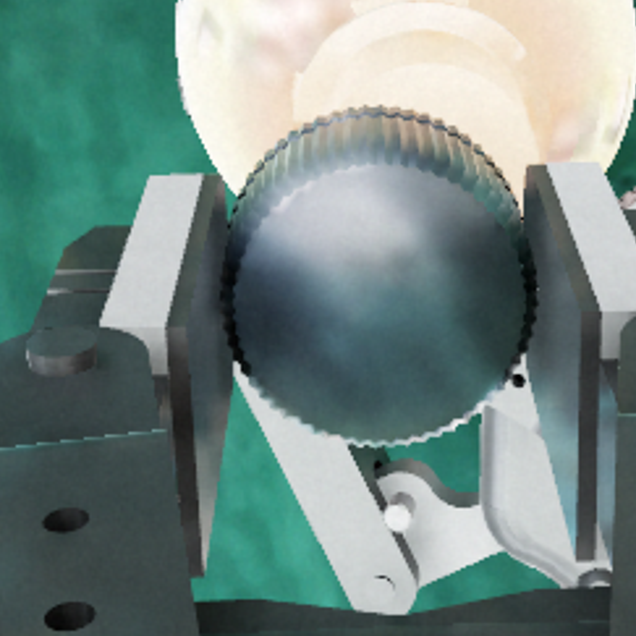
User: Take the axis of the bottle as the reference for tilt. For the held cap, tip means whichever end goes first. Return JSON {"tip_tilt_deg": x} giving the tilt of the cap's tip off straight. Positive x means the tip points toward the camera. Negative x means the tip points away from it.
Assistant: {"tip_tilt_deg": -4}
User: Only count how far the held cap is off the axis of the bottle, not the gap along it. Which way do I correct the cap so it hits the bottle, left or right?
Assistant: right
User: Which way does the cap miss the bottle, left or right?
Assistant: left
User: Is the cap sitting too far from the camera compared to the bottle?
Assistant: Yes
